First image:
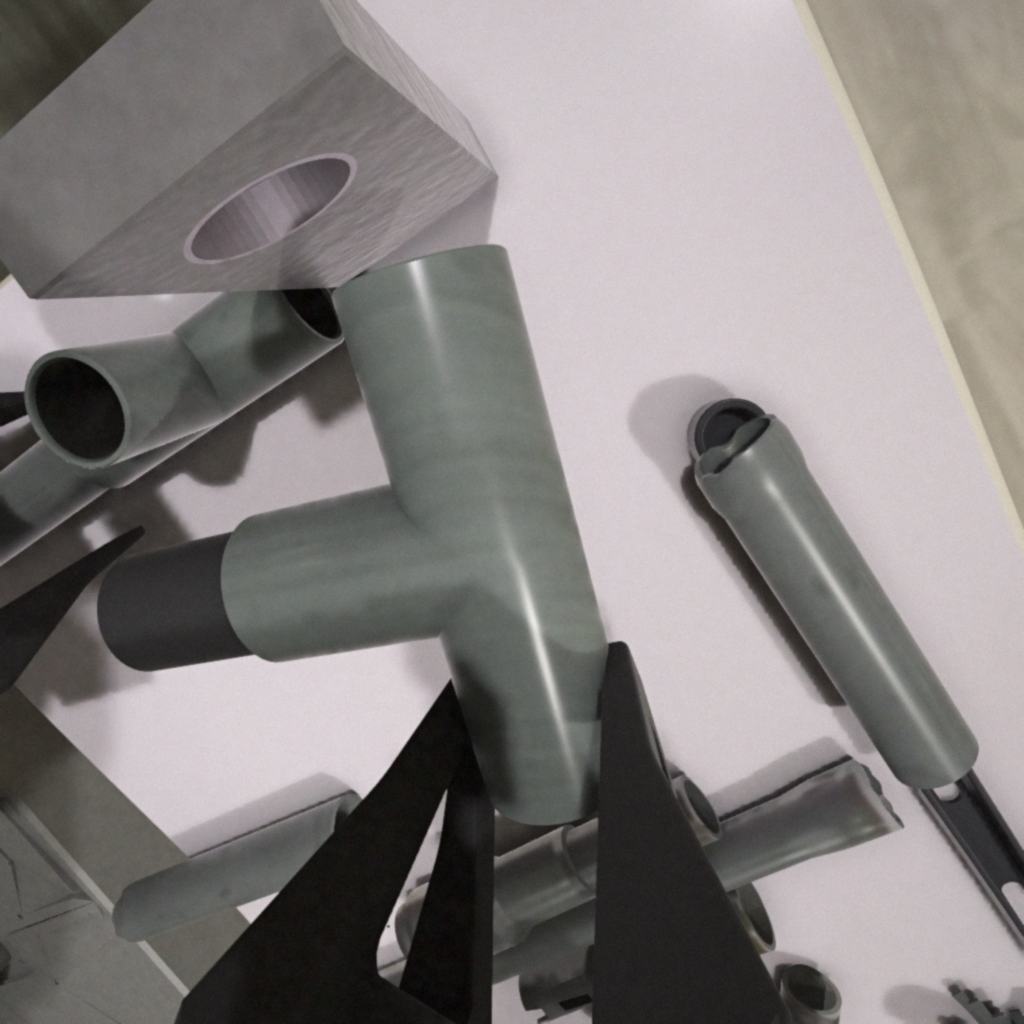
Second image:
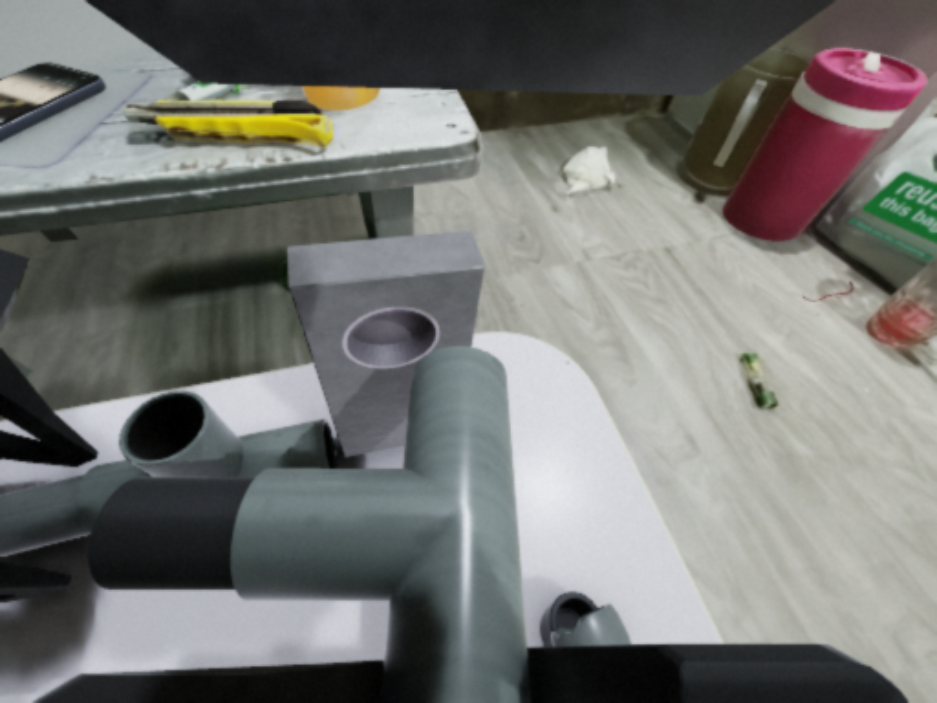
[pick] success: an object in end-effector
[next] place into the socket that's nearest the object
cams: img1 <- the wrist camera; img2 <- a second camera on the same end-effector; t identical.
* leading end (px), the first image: [419, 271]
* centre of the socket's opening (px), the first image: [273, 211]
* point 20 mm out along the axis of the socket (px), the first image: [334, 310]
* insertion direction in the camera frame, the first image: [-0.50, -0.84, -0.21]
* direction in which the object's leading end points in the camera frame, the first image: [-0.26, -0.94, -0.22]
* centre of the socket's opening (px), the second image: [392, 340]
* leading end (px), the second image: [459, 375]
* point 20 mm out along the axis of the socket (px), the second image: [401, 385]
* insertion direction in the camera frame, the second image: [-0.25, -0.79, 0.56]
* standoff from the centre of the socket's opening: 23.4 mm
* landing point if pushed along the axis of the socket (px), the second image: [444, 323]
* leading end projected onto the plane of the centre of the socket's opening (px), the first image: [345, 144]
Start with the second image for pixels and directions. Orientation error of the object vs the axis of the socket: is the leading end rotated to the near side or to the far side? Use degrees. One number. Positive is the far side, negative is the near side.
6
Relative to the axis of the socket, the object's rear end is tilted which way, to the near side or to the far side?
near side
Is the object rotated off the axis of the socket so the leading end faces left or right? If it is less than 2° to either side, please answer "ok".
right
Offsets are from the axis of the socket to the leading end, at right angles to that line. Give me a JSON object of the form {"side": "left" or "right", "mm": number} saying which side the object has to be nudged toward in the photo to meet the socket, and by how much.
{"side": "left", "mm": 19.8}
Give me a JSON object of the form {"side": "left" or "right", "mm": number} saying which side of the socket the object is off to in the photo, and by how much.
{"side": "right", "mm": 19.8}
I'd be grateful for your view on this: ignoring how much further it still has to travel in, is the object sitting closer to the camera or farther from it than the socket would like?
closer
